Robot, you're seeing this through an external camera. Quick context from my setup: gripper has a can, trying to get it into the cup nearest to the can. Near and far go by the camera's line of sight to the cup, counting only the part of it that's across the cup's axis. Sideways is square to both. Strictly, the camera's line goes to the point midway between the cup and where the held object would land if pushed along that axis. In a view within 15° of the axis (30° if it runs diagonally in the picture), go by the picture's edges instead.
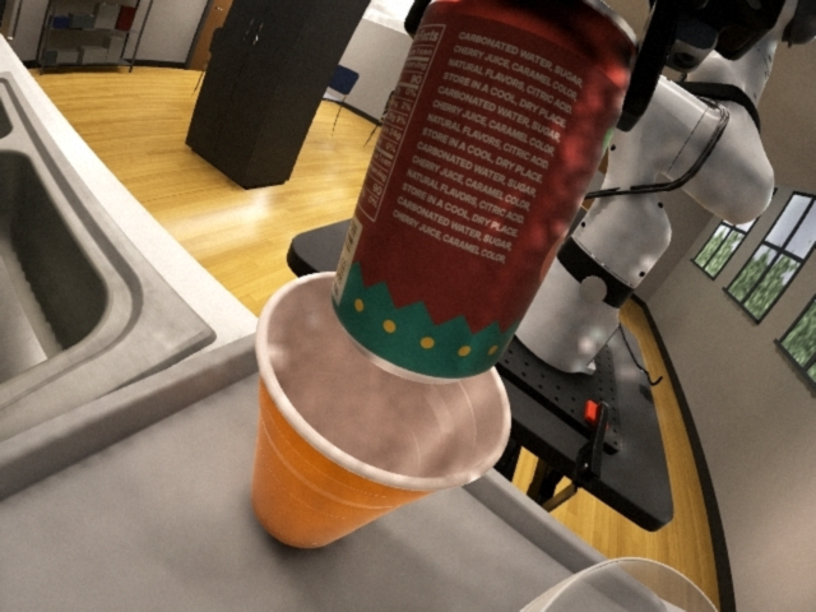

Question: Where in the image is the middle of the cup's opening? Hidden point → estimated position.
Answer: [397, 358]
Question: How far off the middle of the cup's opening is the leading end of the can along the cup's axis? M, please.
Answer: 0.0073 m
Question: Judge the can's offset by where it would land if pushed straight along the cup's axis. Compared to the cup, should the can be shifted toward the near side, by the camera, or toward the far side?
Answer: Toward the near side, 4.5 mm.
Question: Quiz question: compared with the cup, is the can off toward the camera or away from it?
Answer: Away from it
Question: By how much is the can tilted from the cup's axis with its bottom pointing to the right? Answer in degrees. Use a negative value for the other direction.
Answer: 9.0
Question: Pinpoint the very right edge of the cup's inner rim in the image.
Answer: [504, 426]
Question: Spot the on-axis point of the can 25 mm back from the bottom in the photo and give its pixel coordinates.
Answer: [438, 268]
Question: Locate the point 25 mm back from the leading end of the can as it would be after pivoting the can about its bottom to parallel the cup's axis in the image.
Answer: [449, 276]
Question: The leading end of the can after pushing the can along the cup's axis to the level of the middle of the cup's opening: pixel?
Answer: [400, 350]
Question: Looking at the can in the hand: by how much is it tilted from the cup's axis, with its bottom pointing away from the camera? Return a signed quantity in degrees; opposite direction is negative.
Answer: -2.0
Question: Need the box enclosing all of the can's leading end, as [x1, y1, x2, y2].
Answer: [340, 296, 477, 386]
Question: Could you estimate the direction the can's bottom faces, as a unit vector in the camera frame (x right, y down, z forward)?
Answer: [-0.33, 0.83, 0.46]
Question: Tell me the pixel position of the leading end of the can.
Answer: [410, 335]
